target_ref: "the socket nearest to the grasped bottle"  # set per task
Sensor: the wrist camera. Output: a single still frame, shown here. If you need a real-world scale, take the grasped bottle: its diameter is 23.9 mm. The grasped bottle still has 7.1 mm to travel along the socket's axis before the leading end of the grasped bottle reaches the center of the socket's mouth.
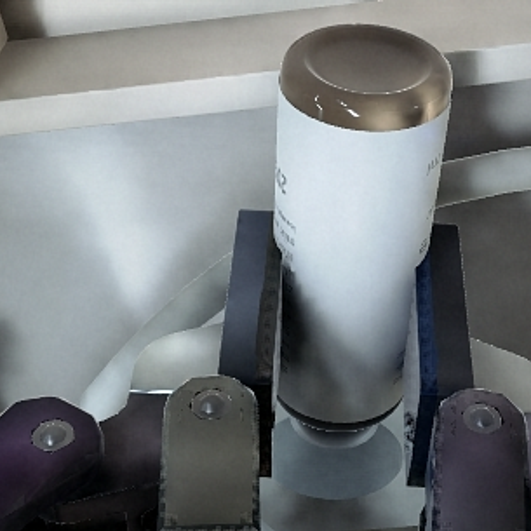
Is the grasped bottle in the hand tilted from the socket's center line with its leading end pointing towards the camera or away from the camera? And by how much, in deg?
Away, 9.8 degrees

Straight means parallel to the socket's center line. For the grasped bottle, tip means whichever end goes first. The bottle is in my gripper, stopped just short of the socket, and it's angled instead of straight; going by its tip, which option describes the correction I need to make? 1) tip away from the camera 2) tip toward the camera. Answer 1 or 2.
2

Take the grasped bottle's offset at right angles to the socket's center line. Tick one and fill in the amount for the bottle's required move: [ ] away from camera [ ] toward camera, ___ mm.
Toward camera, 1.5 mm

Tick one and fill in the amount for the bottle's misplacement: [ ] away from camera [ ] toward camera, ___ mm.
Away from camera, 1.5 mm

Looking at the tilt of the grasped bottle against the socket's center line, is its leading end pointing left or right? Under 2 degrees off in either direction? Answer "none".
none

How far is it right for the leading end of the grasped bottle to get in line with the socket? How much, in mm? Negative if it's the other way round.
-0.1

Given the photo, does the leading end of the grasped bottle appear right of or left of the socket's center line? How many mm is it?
Right, 0.1 mm
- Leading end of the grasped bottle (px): [334, 415]
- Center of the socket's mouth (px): [331, 452]
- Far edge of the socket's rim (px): [334, 409]
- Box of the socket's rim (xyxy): [260, 409, 402, 499]
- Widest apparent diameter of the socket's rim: 143 px
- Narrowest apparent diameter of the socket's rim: 89 px
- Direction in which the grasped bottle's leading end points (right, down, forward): [-0.07, 0.73, 0.68]
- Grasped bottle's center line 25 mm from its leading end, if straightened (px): [342, 294]
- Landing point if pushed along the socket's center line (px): [332, 447]
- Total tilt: 9.9 degrees
